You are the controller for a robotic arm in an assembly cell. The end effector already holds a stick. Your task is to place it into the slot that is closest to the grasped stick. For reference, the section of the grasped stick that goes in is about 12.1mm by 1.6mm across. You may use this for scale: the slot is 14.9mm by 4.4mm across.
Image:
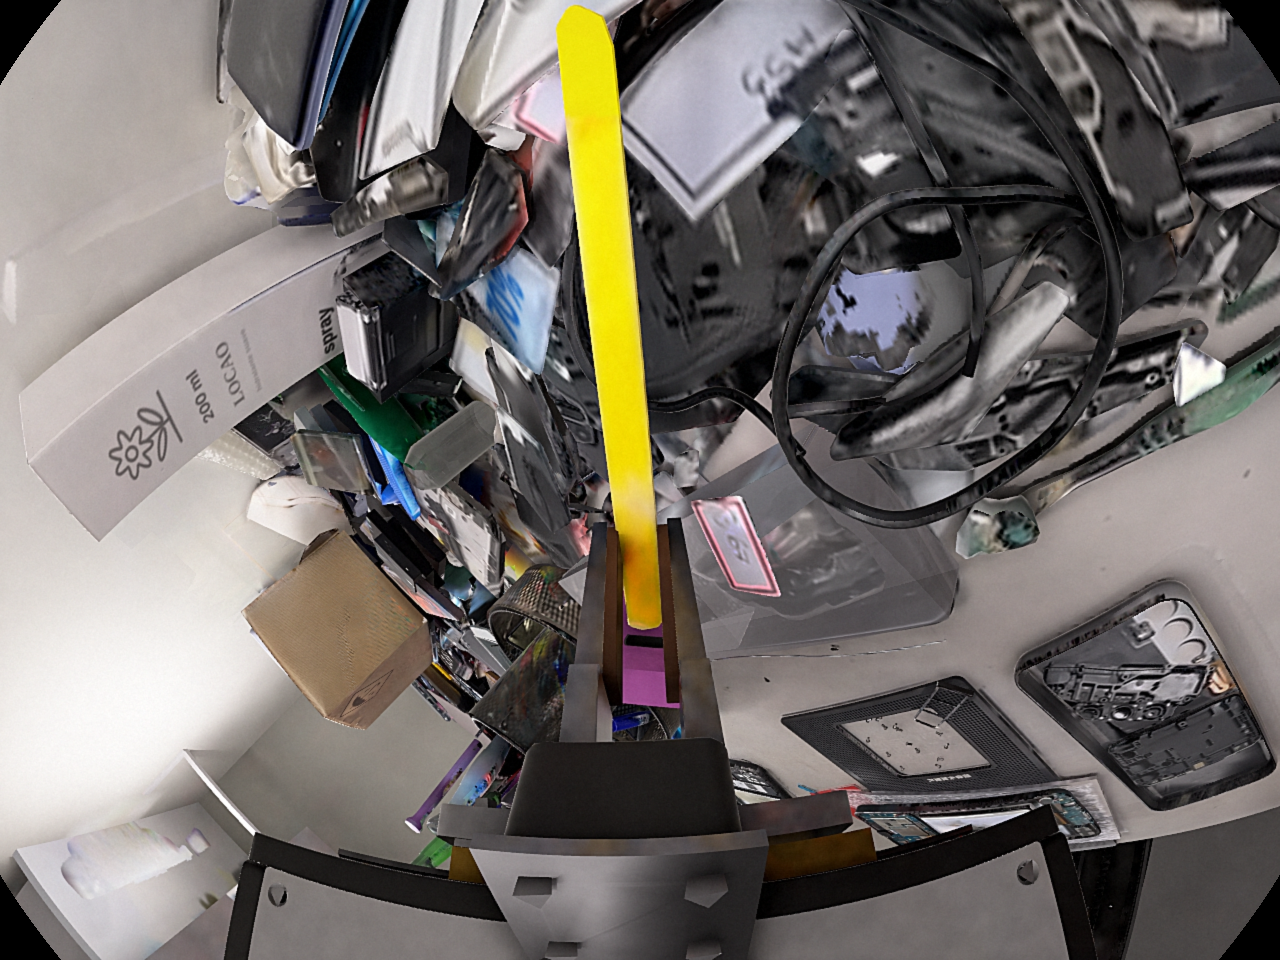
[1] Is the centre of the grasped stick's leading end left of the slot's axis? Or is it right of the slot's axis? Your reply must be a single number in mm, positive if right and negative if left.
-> 0.4
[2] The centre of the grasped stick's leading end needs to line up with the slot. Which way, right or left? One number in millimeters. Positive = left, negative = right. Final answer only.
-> 0.4
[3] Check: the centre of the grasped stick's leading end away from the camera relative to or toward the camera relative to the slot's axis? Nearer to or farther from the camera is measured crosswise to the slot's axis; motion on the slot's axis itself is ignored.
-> toward
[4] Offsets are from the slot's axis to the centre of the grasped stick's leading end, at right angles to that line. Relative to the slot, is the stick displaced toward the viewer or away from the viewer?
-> Toward the viewer
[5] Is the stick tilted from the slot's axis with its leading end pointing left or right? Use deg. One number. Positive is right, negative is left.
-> -1
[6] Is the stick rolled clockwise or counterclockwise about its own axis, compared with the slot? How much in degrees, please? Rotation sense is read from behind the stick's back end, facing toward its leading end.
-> counterclockwise, 8 deg
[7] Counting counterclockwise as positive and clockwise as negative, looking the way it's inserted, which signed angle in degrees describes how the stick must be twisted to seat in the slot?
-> -8°
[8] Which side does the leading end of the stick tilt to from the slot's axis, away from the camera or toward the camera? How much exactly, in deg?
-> toward, 1 deg
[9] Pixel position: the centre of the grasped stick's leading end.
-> [646, 628]
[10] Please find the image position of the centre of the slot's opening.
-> [646, 641]
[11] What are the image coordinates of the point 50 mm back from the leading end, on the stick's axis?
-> [634, 523]
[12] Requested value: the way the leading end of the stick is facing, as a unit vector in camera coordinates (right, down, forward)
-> [0.07, 0.76, 0.64]
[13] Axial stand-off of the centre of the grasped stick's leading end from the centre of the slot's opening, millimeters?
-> 12.0 mm
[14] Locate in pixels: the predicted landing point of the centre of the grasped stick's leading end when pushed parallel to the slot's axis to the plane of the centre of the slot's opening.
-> [648, 647]
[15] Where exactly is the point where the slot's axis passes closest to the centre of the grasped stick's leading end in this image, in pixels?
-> [644, 623]
